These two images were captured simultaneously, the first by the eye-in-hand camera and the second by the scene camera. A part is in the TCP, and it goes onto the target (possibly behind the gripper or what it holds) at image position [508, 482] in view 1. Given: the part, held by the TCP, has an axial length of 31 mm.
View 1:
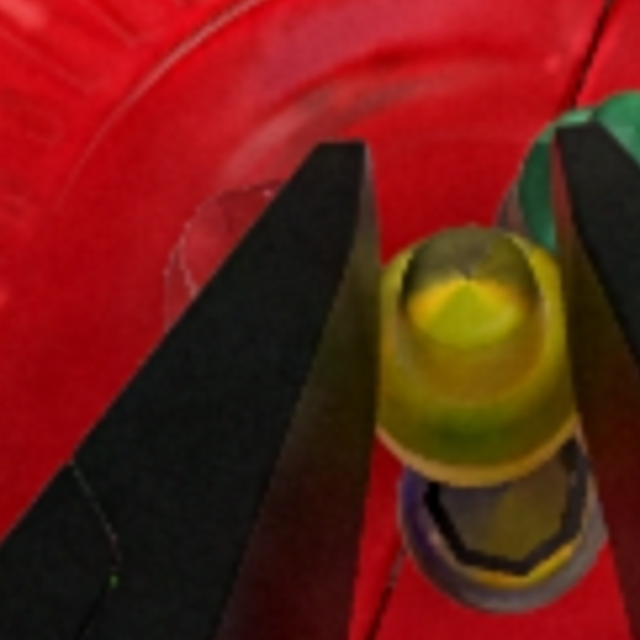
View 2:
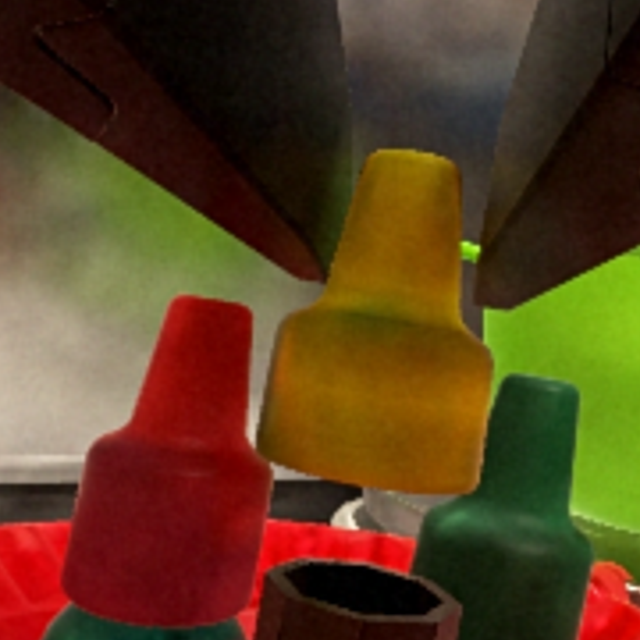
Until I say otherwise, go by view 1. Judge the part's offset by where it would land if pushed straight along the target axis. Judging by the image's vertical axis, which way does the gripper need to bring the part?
Down
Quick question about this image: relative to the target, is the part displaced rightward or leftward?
It's displaced leftward.
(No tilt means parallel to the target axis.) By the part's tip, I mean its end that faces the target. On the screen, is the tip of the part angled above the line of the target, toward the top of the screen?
No
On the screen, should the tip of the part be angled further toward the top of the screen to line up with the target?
Yes
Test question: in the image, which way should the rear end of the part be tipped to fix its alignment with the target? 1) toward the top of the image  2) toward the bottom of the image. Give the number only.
2
